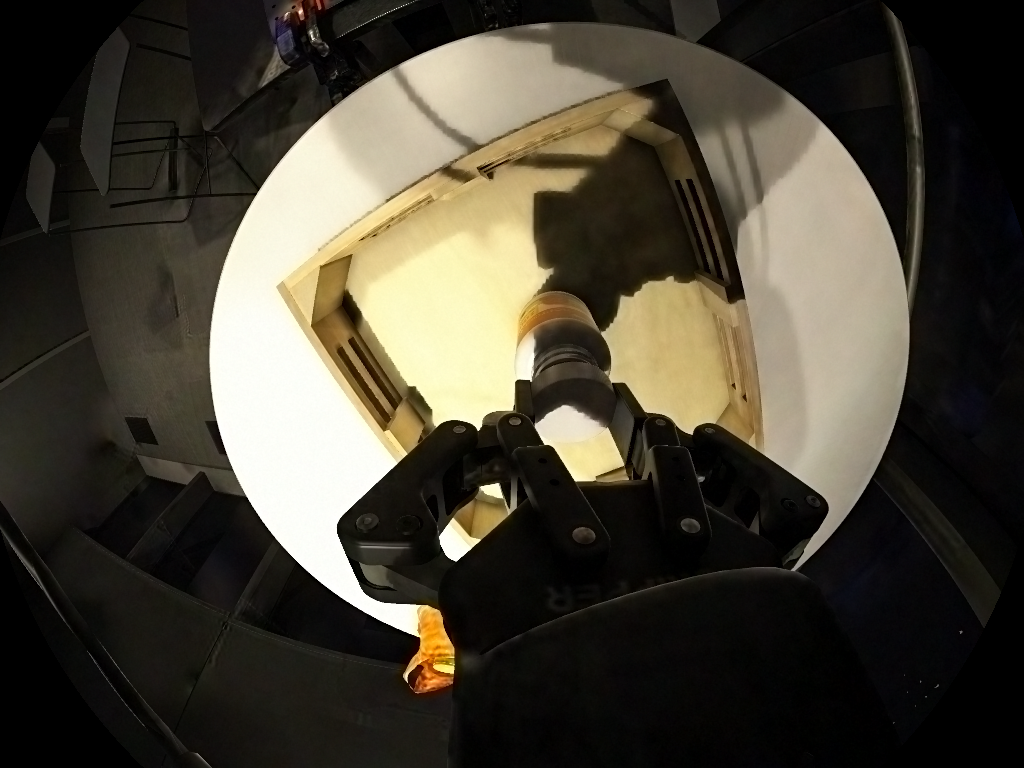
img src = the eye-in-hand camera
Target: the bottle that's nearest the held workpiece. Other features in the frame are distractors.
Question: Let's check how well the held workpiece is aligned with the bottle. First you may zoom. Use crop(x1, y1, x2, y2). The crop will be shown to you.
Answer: crop(470, 290, 650, 470)
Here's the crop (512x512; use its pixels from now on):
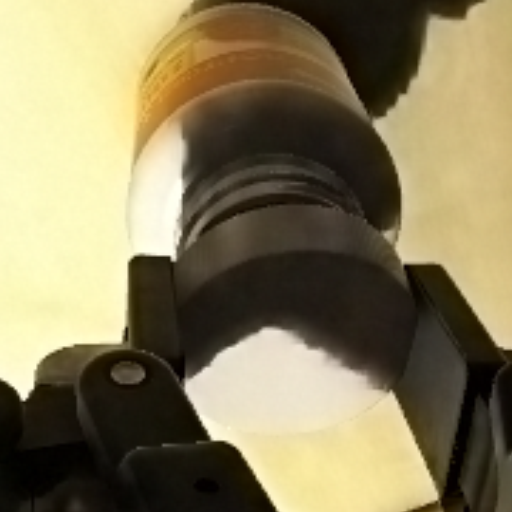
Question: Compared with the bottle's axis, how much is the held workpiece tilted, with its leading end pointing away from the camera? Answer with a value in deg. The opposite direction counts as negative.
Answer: -11
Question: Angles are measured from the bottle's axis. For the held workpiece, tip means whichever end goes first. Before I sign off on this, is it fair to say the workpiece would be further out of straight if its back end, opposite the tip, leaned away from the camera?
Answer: Yes
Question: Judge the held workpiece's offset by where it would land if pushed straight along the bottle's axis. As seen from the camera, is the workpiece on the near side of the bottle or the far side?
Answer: near
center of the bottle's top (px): (278, 281)
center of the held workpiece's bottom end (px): (284, 304)
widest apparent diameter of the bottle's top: 193 px
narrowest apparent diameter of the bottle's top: 168 px
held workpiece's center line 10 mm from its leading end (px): (292, 346)
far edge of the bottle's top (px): (293, 361)
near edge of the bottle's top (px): (260, 194)
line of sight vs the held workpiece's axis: 42°
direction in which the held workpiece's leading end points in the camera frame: [0.00, -0.63, 0.78]
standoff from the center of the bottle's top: 17 mm
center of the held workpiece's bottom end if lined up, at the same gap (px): (288, 332)
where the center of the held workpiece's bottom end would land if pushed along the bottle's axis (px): (275, 256)
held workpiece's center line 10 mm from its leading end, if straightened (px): (291, 336)
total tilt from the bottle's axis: 11°
